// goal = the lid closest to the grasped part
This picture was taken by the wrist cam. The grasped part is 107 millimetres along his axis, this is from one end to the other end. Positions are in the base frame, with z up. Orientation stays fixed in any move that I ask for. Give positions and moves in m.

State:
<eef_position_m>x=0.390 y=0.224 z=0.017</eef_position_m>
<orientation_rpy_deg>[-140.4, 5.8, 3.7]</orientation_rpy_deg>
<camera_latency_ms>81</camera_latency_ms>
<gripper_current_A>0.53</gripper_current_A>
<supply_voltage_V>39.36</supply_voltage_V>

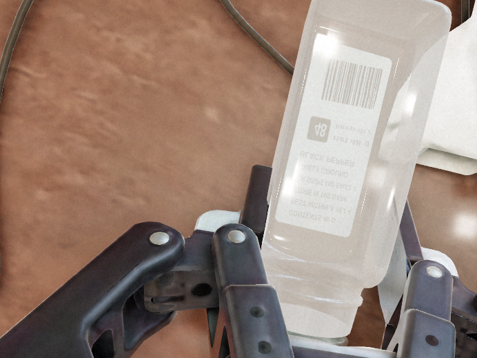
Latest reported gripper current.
0.53 A
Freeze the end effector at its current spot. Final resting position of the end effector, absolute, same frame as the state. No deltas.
x=0.390 y=0.224 z=0.017
